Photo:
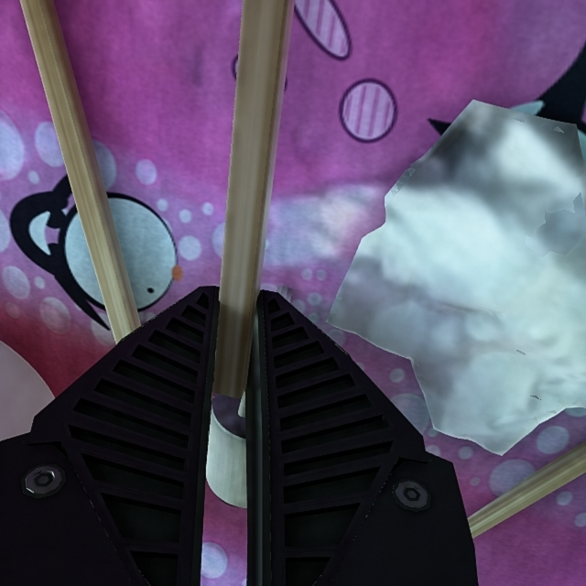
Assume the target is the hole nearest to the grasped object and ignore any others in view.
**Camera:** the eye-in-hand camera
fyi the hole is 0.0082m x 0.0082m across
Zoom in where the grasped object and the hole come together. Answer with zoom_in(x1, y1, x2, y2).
zoom_in(150, 270, 330, 450)
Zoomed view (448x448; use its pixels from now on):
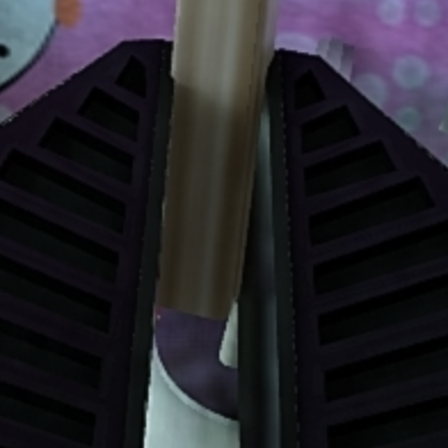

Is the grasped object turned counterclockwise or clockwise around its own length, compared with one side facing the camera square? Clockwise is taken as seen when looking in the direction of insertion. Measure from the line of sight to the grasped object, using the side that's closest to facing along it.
Clockwise

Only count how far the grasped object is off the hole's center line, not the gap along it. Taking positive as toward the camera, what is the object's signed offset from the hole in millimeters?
-0.9 mm

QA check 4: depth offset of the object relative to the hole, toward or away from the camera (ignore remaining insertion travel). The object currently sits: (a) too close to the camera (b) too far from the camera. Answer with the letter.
b

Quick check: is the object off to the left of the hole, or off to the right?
It's off to the left.

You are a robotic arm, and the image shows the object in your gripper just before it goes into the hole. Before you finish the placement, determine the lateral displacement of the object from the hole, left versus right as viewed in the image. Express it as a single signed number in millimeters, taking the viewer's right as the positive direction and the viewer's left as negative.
-6.7 mm

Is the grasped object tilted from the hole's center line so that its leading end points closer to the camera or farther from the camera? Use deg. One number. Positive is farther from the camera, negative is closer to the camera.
0

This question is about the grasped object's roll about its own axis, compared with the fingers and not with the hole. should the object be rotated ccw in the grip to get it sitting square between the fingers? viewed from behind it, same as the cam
yes

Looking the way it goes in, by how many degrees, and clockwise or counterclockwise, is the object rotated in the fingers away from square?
It's rotated 14° clockwise away from square.

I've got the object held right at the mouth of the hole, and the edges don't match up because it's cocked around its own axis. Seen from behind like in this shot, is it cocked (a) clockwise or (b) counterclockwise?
a

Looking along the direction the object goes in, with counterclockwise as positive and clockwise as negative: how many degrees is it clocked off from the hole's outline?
-5°

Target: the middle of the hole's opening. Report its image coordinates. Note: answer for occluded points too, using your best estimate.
[271, 339]

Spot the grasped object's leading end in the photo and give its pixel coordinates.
[198, 303]

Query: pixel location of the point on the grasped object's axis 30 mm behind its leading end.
[227, 21]

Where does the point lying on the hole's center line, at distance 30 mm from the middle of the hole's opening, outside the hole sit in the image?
[310, 62]

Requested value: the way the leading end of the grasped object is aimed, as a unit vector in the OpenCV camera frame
[-0.13, 0.81, 0.57]

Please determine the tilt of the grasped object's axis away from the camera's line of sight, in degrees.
46 degrees

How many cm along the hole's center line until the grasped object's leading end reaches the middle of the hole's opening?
0.23 cm

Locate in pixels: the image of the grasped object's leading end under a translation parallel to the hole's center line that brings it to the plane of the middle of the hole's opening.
[196, 323]
